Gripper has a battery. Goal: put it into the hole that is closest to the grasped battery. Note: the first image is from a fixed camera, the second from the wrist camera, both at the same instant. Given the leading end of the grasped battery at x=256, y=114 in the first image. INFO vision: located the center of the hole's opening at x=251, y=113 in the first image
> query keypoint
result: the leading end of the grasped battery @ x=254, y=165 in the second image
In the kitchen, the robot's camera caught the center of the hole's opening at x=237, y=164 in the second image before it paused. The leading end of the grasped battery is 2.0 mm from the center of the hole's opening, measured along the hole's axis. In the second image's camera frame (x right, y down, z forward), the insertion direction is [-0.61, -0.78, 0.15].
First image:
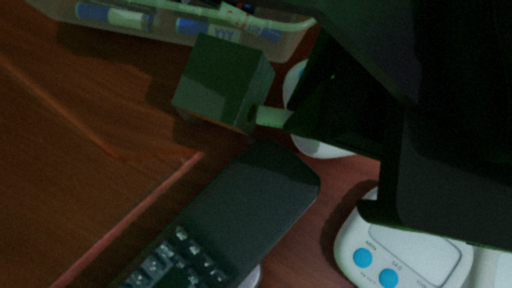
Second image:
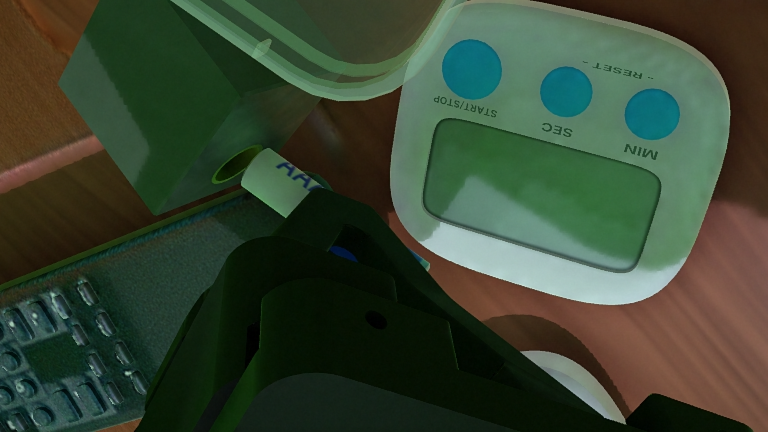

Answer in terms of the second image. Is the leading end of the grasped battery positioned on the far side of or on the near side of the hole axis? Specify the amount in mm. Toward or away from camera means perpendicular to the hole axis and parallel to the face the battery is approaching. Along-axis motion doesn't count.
far side, 2 mm
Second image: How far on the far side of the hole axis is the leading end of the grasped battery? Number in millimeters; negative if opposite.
+2
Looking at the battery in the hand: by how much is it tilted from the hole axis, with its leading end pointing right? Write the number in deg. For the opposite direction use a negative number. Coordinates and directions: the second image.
-16.4
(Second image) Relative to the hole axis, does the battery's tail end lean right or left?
right
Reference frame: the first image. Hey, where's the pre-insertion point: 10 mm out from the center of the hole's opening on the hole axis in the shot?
x=268, y=119
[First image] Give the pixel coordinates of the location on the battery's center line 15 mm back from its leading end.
x=284, y=119
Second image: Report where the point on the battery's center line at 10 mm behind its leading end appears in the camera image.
x=290, y=192
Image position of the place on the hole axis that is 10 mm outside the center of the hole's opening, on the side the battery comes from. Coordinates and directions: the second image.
x=264, y=199
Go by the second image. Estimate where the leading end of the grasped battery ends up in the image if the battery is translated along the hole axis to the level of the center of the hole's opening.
x=248, y=158
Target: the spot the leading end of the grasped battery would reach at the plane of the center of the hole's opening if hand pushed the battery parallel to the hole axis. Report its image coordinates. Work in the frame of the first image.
x=253, y=113
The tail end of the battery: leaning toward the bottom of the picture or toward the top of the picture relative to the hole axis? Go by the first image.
up
